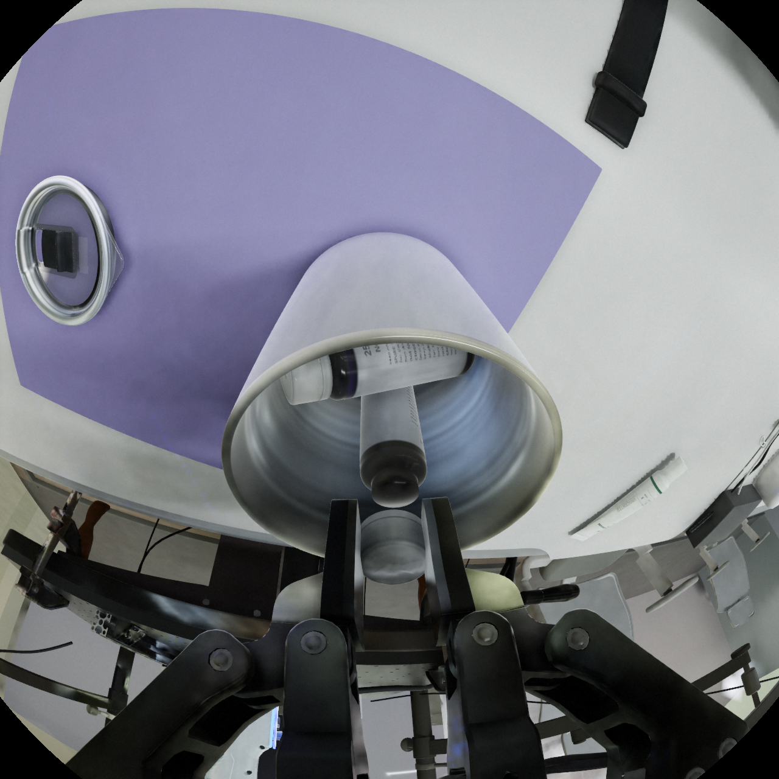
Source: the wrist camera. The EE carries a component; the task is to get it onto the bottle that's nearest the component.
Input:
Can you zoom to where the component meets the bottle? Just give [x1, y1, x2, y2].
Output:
[300, 470, 450, 620]
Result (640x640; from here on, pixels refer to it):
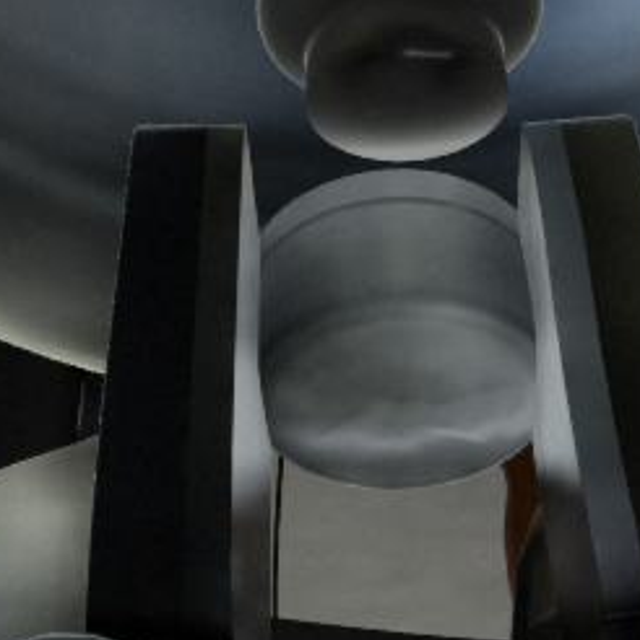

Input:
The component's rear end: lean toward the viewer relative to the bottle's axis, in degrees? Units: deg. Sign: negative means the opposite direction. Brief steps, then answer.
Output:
If it were straight, the component would be seen about 60° from end-on
It's seen about 45° from end-on
Its rear end leans 60 - 45 = 15° toward the viewer, so its leading end points away from the viewer
Final answer: 15

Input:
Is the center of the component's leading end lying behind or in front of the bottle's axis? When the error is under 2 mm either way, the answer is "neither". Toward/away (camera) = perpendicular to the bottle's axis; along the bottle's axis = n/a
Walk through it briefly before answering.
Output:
Leading end at (394, 271), bottle at (407, 104)
Gap along the axis ≈ 13.7 mm
Pushed straight on, it lands at (384, 126)
Its miss has a component of 20.2 px away from the viewer
Scale that way ≈ 7.27 px/mm
Offset = 20.2 / 7.27 = 2.8 mm
Final answer: Behind

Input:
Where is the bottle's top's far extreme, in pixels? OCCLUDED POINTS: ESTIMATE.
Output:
(411, 161)

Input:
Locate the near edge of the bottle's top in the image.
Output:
(403, 41)

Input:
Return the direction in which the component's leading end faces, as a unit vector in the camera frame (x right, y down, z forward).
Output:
[-0.04, -0.35, 0.93]

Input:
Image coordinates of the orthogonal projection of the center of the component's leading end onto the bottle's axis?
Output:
(419, 251)
